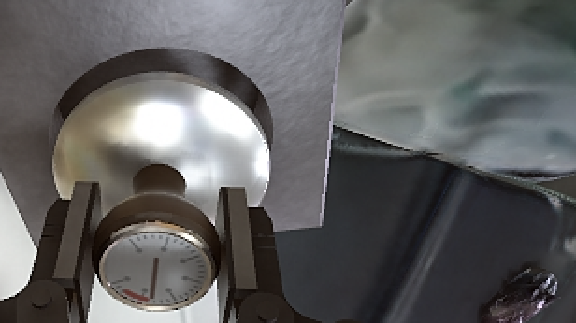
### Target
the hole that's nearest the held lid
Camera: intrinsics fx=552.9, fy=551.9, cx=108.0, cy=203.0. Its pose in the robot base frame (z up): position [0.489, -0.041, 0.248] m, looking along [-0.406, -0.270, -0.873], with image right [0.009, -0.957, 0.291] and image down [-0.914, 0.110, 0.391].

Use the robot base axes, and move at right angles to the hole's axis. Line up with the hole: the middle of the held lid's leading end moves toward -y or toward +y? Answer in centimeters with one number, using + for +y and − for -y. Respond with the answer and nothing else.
0.1
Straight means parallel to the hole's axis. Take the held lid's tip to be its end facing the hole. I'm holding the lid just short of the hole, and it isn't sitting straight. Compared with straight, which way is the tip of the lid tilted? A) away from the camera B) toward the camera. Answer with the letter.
A
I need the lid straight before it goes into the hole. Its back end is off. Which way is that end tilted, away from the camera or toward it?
Toward the camera.
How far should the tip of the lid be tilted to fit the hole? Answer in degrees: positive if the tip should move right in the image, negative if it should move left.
-3°
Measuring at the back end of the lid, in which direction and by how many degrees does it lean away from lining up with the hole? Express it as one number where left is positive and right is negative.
+3°
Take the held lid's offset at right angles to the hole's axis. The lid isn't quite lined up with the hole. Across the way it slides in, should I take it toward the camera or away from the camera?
toward
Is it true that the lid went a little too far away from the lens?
Yes
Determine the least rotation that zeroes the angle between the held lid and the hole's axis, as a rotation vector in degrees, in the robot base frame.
[4, -7, 4]
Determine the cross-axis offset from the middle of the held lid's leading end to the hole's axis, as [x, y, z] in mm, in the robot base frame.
[3.6, 0.5, 1.3]
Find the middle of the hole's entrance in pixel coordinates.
(159, 147)
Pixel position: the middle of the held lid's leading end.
(159, 171)
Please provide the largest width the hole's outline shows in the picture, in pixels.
225 px
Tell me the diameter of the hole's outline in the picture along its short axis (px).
173 px
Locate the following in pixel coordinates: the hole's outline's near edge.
(154, 47)
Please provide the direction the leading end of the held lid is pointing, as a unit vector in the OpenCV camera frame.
[0.10, -0.62, 0.78]
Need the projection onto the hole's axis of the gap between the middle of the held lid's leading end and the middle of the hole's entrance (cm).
0.8 cm
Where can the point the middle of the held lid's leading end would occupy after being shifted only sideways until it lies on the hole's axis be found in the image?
(160, 162)
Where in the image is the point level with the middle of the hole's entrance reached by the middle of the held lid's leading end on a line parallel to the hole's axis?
(158, 155)
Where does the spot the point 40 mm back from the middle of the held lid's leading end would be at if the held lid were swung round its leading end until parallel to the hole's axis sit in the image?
(164, 264)
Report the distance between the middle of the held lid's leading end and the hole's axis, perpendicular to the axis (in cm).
0.4 cm
